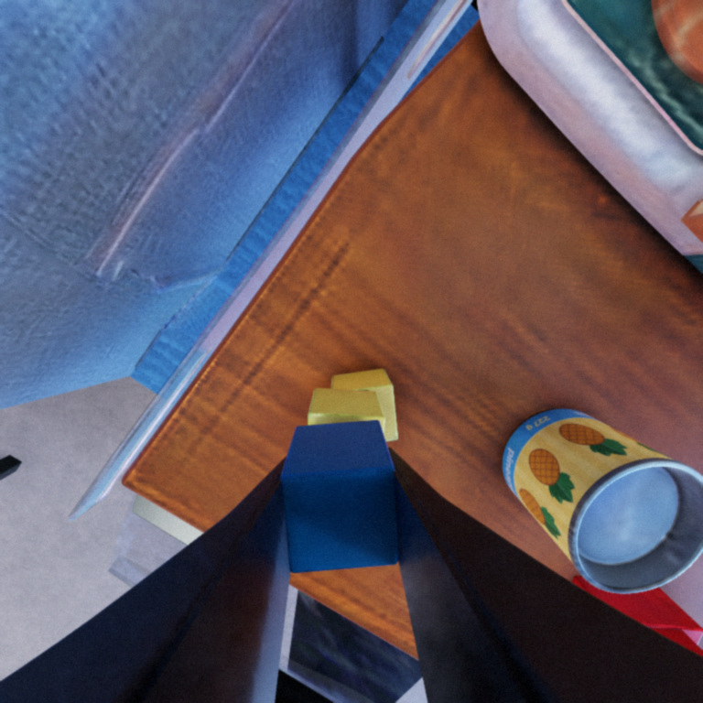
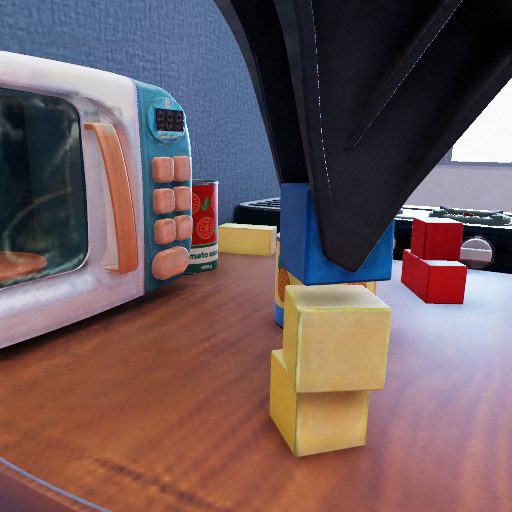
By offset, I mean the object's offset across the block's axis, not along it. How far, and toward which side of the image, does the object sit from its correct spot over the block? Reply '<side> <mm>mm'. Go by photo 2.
left 1.1mm
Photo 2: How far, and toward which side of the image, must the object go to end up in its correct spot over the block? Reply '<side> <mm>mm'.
right 1.1mm
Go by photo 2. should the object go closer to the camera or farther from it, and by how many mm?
farther from the camera, 2.3 mm
